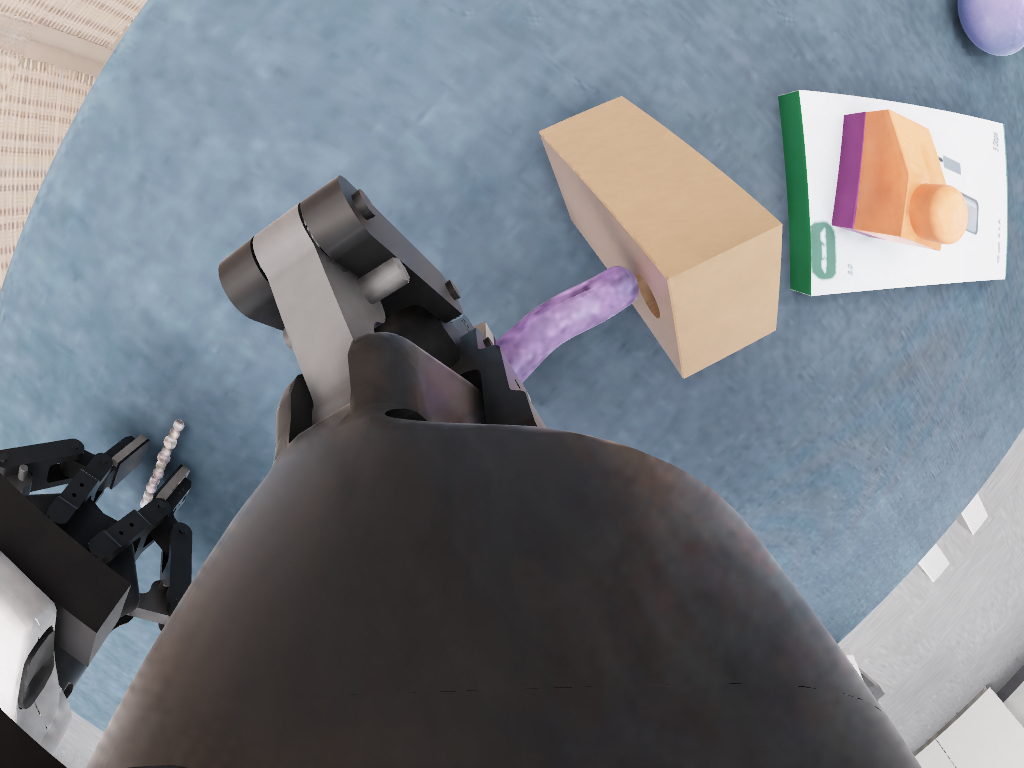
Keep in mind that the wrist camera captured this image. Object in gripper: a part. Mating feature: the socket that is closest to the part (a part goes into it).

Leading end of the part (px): (634, 278)
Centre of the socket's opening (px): (647, 296)
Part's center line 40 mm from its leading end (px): (537, 334)
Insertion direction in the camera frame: [0.89, -0.44, -0.09]
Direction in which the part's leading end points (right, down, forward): [0.86, -0.51, 0.09]
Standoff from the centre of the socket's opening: 1.5 mm
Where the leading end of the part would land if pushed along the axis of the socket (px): (638, 277)
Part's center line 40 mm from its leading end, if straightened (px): (532, 329)
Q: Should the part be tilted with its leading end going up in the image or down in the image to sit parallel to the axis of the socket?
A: Down
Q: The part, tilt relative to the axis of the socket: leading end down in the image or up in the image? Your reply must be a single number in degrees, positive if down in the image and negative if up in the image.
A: -4
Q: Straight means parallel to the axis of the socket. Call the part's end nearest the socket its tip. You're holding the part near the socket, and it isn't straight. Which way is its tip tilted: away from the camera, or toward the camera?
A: away
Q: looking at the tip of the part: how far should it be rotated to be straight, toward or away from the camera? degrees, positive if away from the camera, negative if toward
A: -11°
